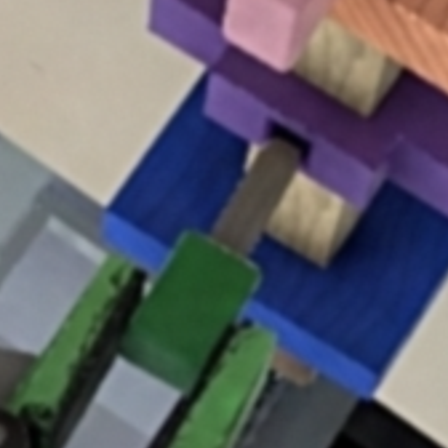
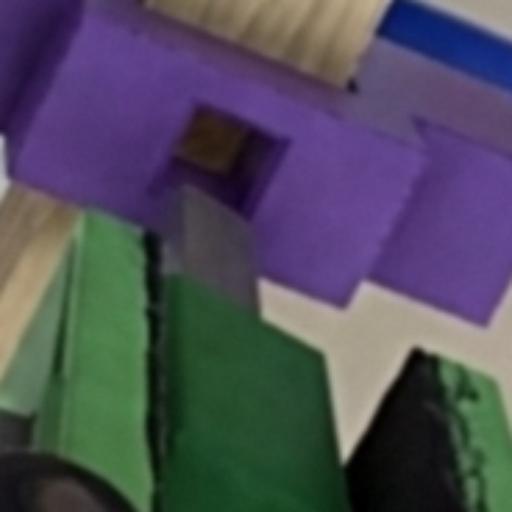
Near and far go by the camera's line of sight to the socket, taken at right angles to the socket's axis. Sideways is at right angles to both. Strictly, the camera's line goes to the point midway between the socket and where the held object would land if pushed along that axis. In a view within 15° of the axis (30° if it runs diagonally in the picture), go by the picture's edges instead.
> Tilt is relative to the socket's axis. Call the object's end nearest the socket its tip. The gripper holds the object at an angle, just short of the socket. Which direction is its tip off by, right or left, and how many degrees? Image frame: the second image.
Right, 5 degrees
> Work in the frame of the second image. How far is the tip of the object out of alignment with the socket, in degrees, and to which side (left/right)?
5 degrees, right
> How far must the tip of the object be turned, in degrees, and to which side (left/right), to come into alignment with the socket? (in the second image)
5 degrees, left
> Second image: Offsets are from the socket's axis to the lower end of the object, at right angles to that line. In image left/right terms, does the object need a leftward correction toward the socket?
No
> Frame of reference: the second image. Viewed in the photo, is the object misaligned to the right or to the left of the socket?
Left
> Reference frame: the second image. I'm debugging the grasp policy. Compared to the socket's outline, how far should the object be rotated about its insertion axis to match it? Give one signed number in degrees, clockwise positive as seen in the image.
-7°
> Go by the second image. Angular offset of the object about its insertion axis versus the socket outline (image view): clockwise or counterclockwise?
clockwise
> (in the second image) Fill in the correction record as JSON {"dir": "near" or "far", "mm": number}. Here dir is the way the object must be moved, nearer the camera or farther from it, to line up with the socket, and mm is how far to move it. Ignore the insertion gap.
{"dir": "near", "mm": 2.7}
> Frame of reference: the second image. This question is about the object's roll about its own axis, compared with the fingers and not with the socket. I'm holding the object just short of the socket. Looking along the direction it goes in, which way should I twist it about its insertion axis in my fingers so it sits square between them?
Counterclockwise
